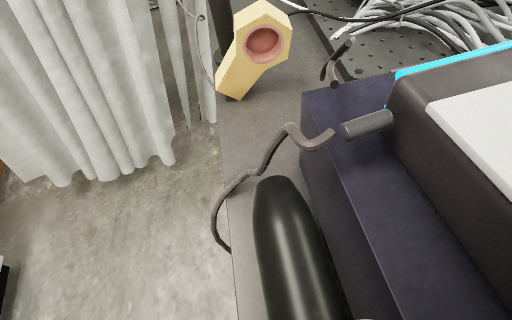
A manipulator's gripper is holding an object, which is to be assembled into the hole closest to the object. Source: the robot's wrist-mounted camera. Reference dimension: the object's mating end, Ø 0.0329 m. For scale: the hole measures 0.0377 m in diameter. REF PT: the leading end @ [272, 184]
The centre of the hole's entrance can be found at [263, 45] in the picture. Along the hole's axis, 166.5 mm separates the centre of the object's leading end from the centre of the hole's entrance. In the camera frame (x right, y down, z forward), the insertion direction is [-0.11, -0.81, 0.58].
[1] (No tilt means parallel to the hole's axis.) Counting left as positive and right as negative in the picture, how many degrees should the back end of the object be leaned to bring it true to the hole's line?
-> 4°
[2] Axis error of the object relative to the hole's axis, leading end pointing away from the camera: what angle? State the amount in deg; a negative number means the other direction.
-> 1
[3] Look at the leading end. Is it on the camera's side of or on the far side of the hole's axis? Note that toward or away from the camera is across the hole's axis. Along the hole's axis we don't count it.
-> camera's side
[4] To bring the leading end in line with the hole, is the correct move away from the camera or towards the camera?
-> away
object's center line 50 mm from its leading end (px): [291, 258]
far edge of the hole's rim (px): [266, 61]
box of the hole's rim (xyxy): [245, 27, 281, 61]
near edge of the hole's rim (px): [260, 28]
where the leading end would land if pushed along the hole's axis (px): [248, 45]
